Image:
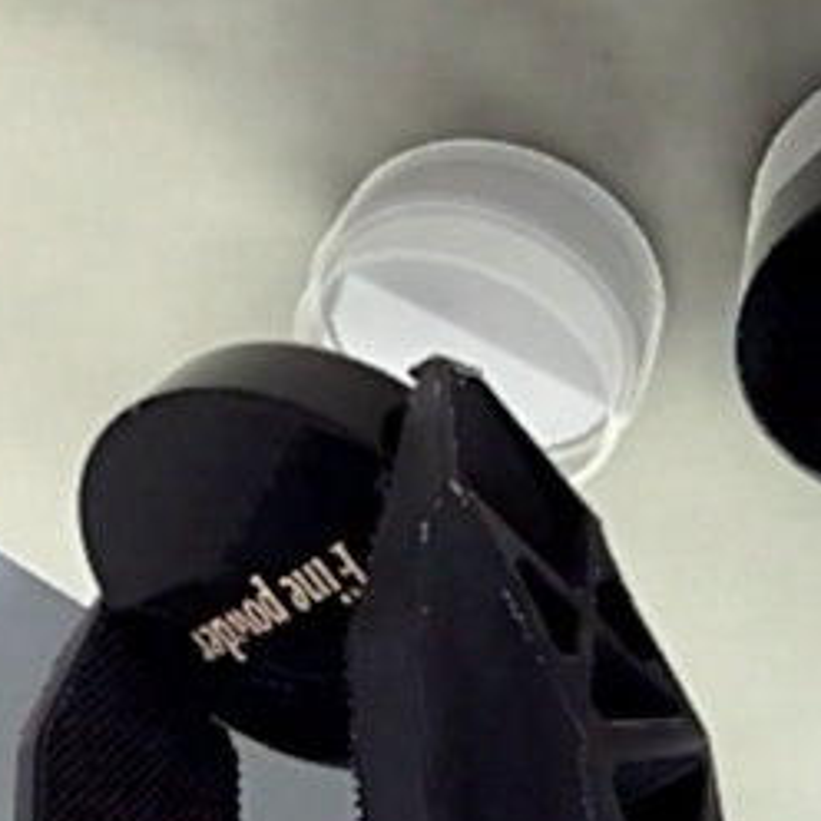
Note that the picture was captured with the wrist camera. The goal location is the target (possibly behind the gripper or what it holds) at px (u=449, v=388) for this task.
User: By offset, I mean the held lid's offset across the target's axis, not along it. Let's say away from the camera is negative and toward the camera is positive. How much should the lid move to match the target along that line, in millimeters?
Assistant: -5 mm

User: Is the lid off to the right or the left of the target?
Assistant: It's off to the left.

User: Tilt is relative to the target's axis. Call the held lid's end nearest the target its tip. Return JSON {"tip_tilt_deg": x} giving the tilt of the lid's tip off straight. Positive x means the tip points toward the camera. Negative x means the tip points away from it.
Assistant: {"tip_tilt_deg": -17}

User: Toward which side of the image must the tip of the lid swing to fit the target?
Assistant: Left

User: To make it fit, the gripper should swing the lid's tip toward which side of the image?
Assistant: Left

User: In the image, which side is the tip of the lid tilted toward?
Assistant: Right
